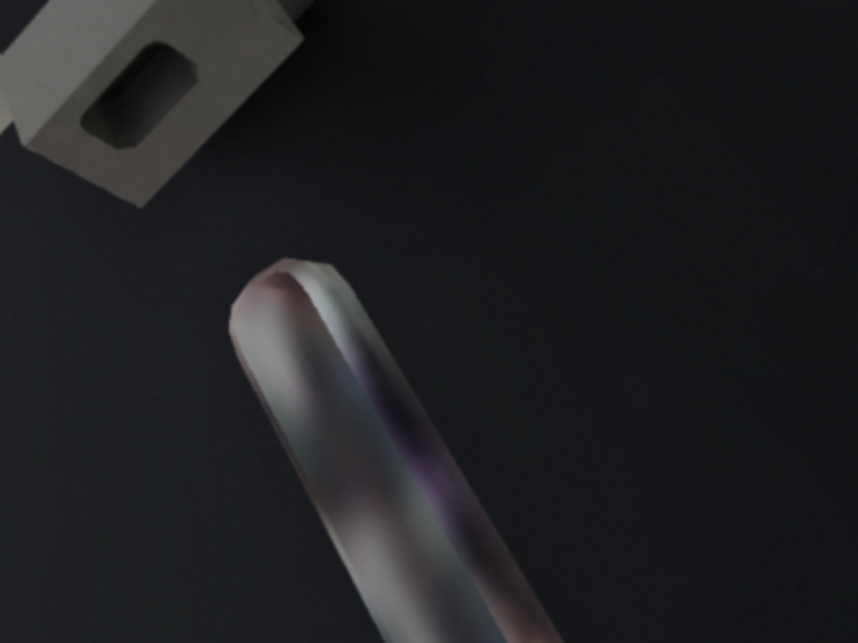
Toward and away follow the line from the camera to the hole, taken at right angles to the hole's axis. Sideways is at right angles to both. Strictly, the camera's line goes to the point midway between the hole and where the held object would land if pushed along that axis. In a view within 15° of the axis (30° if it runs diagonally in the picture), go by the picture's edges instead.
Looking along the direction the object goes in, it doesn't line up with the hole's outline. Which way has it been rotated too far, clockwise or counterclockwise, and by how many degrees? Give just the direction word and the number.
counterclockwise 8
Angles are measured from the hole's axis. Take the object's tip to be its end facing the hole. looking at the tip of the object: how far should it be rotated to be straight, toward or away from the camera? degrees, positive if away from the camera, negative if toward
+15°
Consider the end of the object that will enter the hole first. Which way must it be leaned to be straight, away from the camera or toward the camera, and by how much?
Away from the camera, 15°
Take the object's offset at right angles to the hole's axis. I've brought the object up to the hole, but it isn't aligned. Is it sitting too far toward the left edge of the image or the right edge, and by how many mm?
The right edge, 5.1 mm
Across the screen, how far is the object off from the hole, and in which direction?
5.1 mm to the right
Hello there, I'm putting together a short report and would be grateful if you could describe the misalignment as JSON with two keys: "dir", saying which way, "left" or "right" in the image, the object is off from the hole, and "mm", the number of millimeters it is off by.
{"dir": "right", "mm": 5.1}
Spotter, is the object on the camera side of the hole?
No
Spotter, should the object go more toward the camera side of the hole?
Yes
